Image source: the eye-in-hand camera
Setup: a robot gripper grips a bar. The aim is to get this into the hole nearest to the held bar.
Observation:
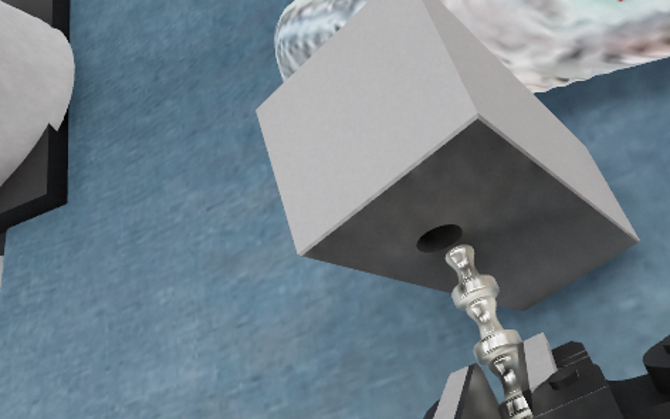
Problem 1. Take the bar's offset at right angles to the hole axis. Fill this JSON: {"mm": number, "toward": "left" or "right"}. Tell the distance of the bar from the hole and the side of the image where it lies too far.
{"mm": 3, "toward": "right"}
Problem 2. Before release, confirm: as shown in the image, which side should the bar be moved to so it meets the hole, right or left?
Left
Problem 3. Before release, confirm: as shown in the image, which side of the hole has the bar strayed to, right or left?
Right
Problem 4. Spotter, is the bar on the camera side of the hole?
No
